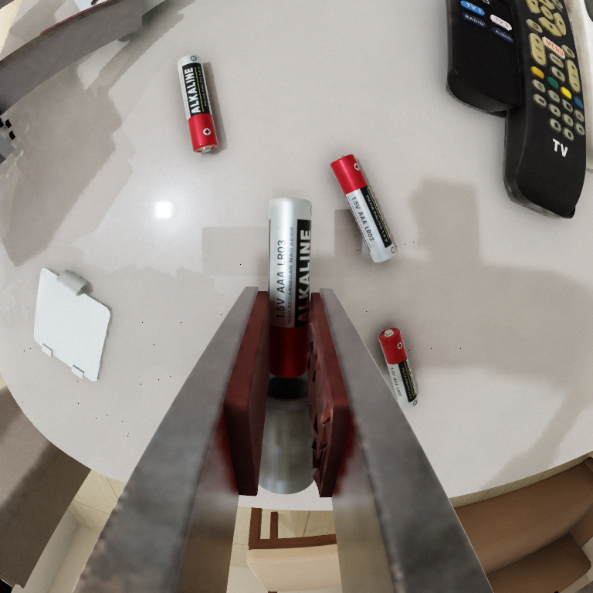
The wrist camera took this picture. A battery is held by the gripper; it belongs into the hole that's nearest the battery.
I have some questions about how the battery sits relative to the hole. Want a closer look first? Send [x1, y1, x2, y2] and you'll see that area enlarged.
[200, 240, 400, 440]
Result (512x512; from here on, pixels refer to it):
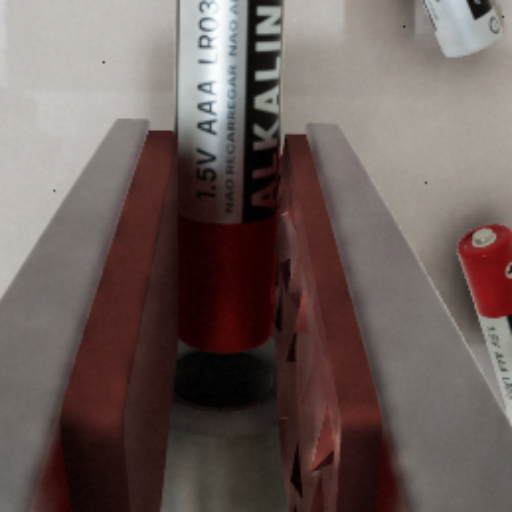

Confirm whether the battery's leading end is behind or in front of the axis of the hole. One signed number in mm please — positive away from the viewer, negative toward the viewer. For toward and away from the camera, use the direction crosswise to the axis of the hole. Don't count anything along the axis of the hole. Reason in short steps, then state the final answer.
Leading end at x=223, y=342, hole at x=219, y=376
Gap along the axis ≈ 2.9 mm
Pushed straight in, it lands at x=223, y=365
Its miss has a component of 11.5 px away from the viewer
Scale that way ≈ 5.23 px/mm
Offset = 11.5 / 5.23 = 2.2 mm
So: +2.2

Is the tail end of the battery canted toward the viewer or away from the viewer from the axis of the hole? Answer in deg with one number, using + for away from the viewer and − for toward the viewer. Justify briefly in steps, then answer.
If it were straight, the battery would be seen about 59° from end-on
It's seen about 63° from end-on
Its tail end leans 63 - 59 = 4° away from the viewer, so its leading end points toward the viewer
So: +4

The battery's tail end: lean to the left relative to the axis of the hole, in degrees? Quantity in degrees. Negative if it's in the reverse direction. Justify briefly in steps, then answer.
Leading end at x=223, y=342
30 mm back along its center line: x=228, y=48
If it were straight, that would be at x=230, y=52
The difference has a component of 1.4 px to the left
At about 10.88 px/mm, that's 1.4 / 10.88 = 0.1 mm
Its tail end leans asin(0.1 / 30) = 0° that way
So: 0

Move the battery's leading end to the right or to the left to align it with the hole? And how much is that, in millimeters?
Left, 0.3 mm

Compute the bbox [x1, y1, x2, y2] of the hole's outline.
[166, 349, 272, 407]

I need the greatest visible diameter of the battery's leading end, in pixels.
97 px

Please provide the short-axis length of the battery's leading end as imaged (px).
43 px

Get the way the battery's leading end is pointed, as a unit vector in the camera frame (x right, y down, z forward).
[-0.02, 0.98, 0.20]

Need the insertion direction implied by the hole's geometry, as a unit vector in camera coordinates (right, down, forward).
[-0.03, 0.96, 0.28]
